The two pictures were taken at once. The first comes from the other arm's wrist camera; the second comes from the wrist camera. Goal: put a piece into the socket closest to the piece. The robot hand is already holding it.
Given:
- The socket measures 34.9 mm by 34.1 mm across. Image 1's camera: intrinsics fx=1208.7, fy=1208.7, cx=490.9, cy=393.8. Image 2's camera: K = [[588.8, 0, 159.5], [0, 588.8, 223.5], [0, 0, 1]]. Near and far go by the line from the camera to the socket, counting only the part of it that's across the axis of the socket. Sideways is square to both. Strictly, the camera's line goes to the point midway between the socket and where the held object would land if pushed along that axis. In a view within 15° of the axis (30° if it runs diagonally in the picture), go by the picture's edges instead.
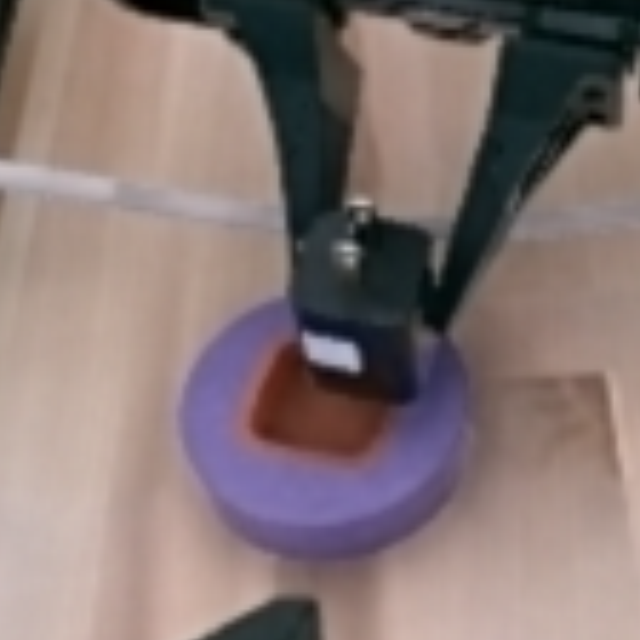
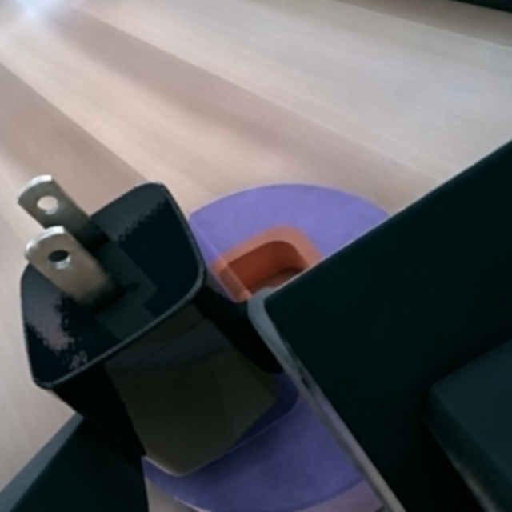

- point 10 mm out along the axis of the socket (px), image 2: (233, 300)
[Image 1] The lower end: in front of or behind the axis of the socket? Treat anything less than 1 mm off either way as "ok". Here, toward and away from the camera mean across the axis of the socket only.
behind
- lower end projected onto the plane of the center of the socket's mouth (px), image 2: (225, 393)
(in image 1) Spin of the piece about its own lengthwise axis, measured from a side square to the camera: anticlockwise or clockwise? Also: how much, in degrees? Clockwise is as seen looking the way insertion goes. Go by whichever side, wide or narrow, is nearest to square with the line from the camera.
clockwise, 24°
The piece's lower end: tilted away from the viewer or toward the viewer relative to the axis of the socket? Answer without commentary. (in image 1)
away
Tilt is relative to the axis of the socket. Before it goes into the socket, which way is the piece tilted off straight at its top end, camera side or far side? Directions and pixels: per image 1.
Camera side
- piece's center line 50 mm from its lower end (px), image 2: (53, 228)
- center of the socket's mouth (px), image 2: (249, 322)
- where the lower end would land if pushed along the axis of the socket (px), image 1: (377, 369)
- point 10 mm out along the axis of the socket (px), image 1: (319, 374)
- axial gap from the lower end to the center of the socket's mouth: 7.9 mm
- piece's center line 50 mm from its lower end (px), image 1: (355, 235)
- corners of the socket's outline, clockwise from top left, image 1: (283, 335), (405, 358), (368, 463), (239, 437)
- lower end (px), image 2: (211, 379)
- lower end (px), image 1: (374, 351)
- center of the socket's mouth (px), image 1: (324, 397)
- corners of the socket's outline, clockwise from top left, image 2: (159, 303), (286, 229), (363, 345), (208, 430)
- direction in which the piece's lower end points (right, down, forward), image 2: [0.50, 0.59, 0.63]
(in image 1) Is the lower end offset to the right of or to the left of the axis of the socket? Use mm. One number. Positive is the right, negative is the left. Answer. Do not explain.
+15.3
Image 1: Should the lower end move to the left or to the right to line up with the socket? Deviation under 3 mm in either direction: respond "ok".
left
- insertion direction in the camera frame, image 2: [0.44, 0.56, 0.70]
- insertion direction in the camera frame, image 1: [0.02, 0.58, 0.82]
